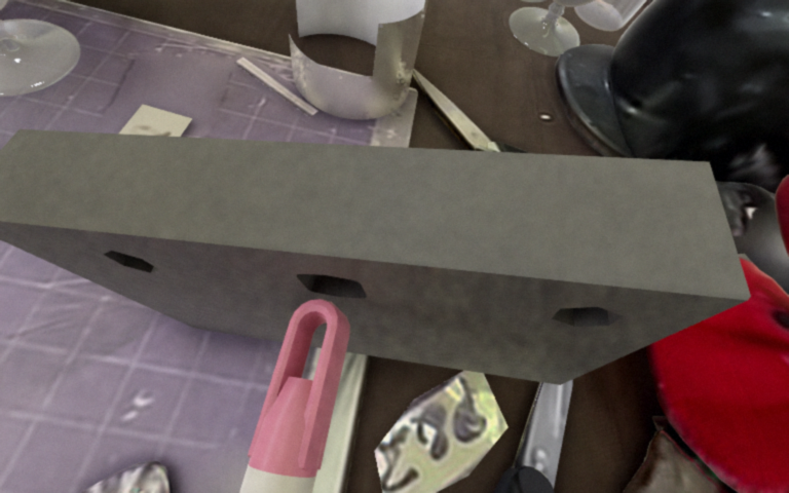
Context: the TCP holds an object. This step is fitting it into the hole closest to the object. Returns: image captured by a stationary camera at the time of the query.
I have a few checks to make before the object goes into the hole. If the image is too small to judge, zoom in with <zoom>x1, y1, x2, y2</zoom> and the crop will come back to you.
<zoom>180, 230, 420, 470</zoom>
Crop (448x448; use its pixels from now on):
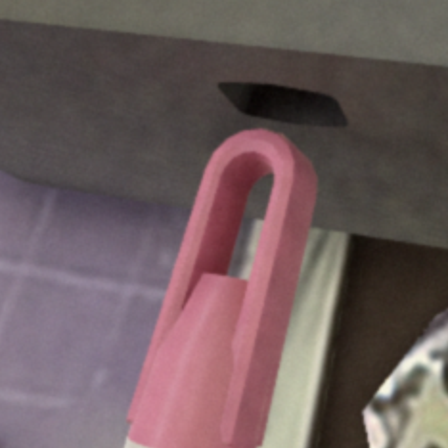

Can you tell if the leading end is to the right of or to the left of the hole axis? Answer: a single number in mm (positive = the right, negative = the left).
-0.2

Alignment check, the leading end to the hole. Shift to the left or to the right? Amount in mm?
right, 0.2 mm

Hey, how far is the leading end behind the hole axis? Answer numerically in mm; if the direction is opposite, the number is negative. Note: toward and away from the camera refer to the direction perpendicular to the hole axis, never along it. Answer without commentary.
+2.8

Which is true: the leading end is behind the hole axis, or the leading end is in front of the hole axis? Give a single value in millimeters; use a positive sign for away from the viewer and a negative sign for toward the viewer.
+2.8
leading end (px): [274, 136]
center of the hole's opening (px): [284, 105]
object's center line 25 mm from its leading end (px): [215, 359]
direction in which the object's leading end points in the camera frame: [0.17, -0.88, 0.45]
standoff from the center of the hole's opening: 3.2 mm
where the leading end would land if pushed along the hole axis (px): [281, 112]
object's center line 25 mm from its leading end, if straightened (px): [215, 359]
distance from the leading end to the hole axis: 2.9 mm
